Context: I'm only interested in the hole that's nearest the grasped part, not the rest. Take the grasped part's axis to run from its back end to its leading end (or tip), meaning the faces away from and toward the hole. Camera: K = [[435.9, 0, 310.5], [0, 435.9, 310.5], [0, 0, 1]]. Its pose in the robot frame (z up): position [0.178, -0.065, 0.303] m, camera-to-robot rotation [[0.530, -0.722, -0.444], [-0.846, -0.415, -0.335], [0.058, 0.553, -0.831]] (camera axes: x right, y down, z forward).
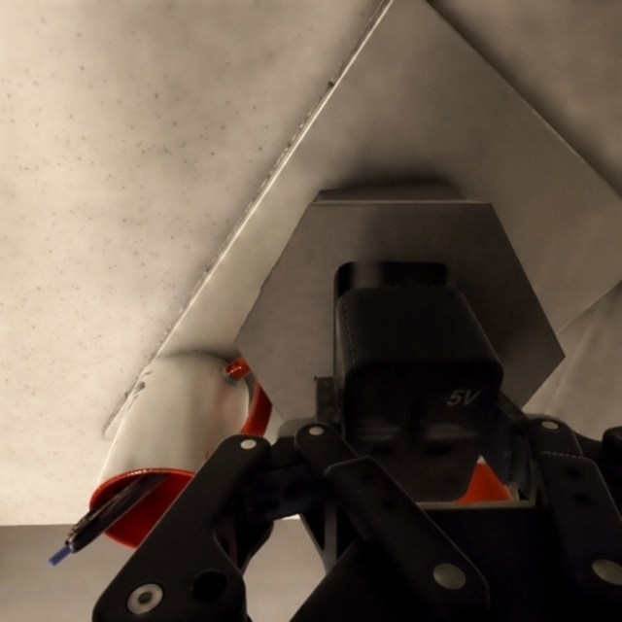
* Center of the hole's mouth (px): (390, 349)
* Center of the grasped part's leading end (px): (393, 363)
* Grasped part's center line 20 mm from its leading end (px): (402, 399)
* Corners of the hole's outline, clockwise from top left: (334, 260), (457, 262), (443, 432), (332, 424)
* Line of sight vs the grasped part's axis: 44 degrees
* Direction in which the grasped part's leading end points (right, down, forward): [-0.01, -0.58, 0.81]
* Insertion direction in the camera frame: [0.14, -0.27, 0.95]
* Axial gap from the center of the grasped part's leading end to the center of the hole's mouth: 17.7 mm
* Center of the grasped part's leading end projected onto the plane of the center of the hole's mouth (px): (392, 348)
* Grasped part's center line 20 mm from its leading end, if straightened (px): (395, 384)
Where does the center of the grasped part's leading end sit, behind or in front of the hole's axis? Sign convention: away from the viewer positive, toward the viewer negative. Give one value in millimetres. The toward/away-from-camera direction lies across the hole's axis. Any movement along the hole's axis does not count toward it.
-0.3
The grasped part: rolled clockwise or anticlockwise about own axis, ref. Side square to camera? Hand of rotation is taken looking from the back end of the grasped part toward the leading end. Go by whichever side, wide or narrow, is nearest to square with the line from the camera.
Clockwise
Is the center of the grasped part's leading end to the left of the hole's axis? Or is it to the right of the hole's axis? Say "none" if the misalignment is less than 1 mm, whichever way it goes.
none
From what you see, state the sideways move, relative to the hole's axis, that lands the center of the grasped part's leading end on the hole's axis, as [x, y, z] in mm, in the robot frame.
[-0.7, 0.2, 0.0]
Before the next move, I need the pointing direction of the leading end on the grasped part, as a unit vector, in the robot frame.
[0.05, -0.02, -1.00]
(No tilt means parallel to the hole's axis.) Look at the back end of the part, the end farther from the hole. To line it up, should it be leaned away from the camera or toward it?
Toward it
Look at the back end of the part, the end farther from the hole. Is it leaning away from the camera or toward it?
Away
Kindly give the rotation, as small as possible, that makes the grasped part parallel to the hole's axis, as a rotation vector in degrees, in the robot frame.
[-18, 12, -1]
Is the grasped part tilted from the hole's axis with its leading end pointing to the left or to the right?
Left
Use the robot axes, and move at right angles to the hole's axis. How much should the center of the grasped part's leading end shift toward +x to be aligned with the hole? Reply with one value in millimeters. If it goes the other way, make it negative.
-0.7
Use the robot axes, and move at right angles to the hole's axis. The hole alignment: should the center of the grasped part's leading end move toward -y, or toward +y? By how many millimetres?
+y, 0.2 mm
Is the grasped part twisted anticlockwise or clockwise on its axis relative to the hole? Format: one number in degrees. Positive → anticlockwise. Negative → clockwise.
0
